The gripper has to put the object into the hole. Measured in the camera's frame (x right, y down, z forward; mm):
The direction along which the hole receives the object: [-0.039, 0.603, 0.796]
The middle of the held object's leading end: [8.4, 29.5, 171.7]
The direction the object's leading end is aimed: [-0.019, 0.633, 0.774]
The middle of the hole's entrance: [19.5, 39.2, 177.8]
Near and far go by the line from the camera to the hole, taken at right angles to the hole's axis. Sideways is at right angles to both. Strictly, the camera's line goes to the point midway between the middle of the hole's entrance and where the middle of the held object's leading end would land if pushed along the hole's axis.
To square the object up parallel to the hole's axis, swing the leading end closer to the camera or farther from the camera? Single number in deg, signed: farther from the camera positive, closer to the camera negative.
2

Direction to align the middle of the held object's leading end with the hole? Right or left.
Right

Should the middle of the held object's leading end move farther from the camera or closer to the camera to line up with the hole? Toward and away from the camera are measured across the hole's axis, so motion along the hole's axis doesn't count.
Closer
